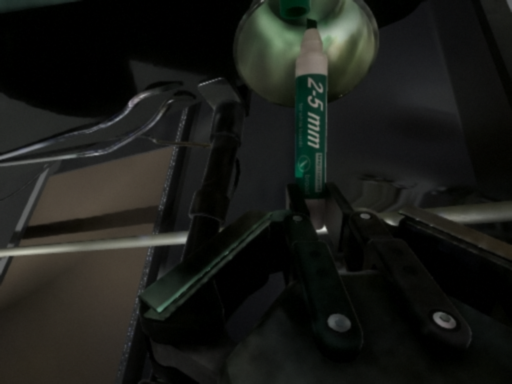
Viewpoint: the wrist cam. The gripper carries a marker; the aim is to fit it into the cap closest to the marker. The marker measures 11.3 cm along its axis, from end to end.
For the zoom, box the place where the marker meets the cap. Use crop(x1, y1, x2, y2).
crop(270, 0, 370, 100)
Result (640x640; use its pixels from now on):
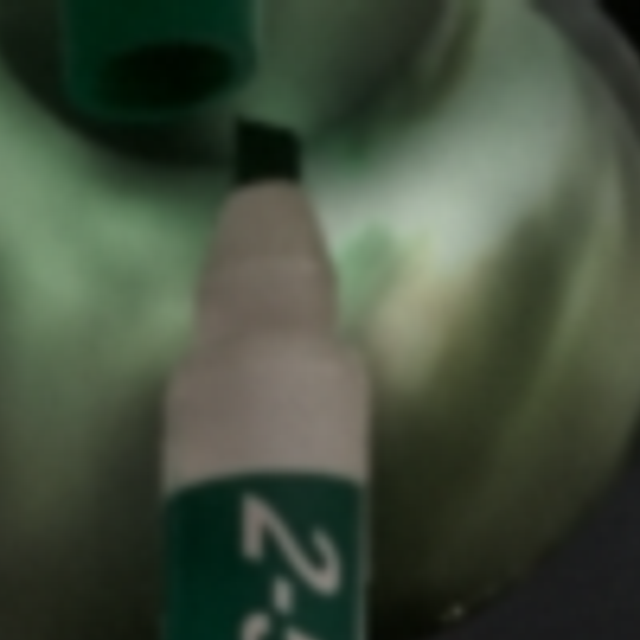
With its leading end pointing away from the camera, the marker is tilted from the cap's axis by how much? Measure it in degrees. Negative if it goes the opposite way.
+1
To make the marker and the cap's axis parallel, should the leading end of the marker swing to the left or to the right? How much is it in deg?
left, 3 degrees
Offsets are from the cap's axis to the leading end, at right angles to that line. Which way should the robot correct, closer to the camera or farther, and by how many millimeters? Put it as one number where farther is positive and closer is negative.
+3 mm
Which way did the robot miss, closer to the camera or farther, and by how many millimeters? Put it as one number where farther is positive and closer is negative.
-3 mm
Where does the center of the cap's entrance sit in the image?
(161, 78)
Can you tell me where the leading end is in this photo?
(260, 117)
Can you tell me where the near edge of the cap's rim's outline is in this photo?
(158, 42)
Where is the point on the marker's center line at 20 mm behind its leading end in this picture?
(258, 368)
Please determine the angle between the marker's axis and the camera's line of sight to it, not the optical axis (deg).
66 degrees
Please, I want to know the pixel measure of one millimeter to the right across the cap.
12.0
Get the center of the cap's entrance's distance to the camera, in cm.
19.2 cm
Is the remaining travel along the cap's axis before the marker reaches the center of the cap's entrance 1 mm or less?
no
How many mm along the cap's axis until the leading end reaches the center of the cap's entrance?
6 mm
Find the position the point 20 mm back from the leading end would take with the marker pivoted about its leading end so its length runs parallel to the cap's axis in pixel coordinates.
(270, 368)
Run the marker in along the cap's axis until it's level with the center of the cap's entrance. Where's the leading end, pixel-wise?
(257, 47)
